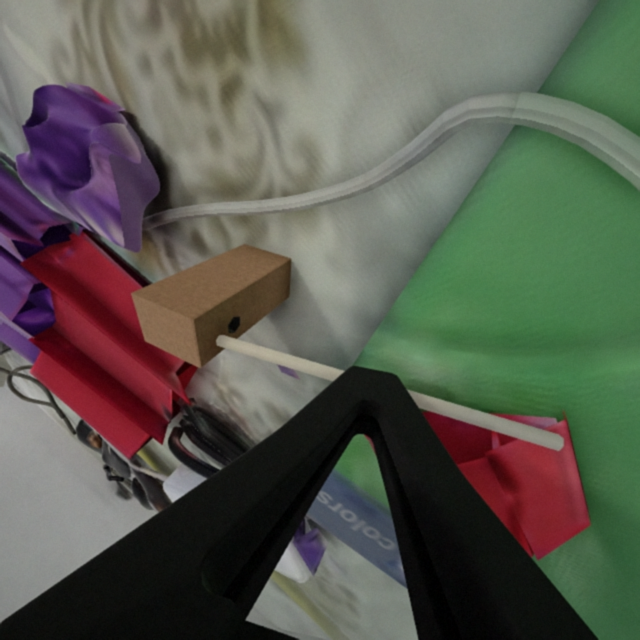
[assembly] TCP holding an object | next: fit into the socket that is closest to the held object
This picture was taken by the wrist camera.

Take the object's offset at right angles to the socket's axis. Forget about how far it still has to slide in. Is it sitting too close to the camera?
Yes

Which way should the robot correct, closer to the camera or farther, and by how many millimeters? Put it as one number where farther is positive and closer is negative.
+5.6 mm

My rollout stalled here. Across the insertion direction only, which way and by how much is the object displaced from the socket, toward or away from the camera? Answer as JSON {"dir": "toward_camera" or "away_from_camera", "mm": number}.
{"dir": "toward_camera", "mm": 5.6}

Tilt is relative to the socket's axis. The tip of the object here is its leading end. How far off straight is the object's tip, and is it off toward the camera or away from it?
2°, toward the camera

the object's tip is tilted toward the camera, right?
yes

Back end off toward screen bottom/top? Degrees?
Toward screen top, 6°

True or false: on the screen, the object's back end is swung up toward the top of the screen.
True

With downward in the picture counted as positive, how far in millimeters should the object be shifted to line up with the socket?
-7.0 mm
